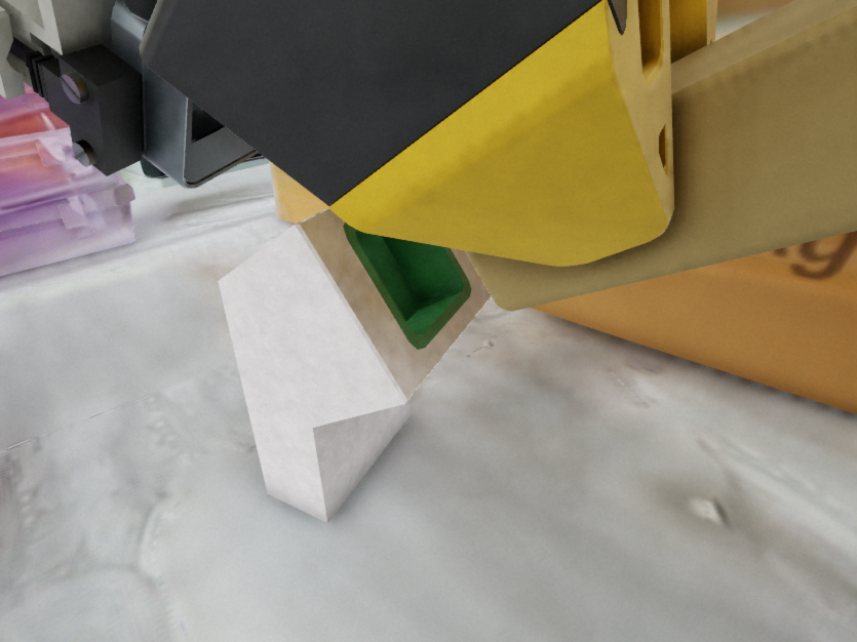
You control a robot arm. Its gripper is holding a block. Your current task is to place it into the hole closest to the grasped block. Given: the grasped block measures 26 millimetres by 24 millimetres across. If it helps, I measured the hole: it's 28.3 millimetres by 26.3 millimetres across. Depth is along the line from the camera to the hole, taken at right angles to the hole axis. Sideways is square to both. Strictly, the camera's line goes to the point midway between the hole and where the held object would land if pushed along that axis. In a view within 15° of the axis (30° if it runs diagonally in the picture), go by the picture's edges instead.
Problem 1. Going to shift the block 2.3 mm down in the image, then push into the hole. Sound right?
No. That move goes the wrong way. Swing the block's back end 4.8° up in the image and 6.4° farther from the camera, pivoting on its leading end. Twist it 7.2° clockwise, as seen from its back end. Shift the block 2.3 mm up in the image. Then push it straight in.
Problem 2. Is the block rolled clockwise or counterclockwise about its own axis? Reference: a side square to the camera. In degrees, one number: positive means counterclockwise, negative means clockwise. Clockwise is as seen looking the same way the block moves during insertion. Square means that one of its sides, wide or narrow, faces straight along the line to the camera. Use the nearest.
17.9
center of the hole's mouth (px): (414, 261)
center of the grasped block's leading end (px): (492, 234)
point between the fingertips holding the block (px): (633, 206)
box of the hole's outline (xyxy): [350, 193, 466, 340]
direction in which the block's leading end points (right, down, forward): [-0.61, 0.19, 0.77]
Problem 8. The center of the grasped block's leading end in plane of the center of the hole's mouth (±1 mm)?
no
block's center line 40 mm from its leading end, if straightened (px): (740, 113)
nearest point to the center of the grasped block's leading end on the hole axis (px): (487, 224)
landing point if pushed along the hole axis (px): (419, 270)
